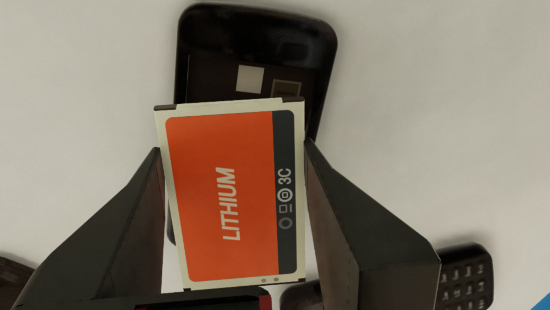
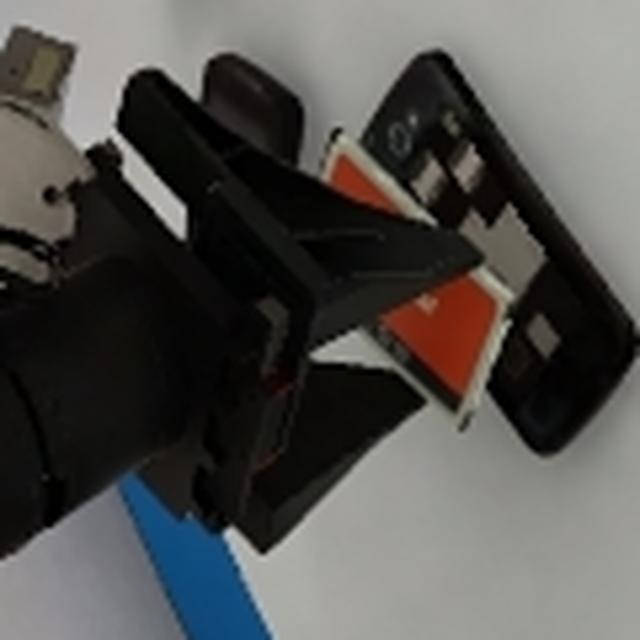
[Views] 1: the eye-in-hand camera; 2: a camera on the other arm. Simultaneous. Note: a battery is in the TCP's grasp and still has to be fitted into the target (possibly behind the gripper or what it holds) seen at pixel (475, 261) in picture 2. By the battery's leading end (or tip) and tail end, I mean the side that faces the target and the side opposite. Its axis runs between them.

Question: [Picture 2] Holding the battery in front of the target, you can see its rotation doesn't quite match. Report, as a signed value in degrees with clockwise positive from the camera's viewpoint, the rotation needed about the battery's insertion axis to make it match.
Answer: +11 degrees
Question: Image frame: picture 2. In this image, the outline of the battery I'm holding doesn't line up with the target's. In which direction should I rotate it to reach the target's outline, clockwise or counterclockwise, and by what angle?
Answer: Clockwise, 11°.
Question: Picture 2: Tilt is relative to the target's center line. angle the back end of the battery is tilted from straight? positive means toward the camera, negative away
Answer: +2°
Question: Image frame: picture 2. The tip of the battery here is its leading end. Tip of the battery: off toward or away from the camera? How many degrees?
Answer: Away, 2°
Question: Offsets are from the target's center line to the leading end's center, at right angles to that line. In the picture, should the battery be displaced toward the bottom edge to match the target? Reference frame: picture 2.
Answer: Yes
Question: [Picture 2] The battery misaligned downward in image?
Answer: No
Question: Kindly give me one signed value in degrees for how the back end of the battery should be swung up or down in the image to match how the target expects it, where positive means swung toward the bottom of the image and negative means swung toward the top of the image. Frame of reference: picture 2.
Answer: -4°
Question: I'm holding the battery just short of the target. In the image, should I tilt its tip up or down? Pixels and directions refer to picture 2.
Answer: Down
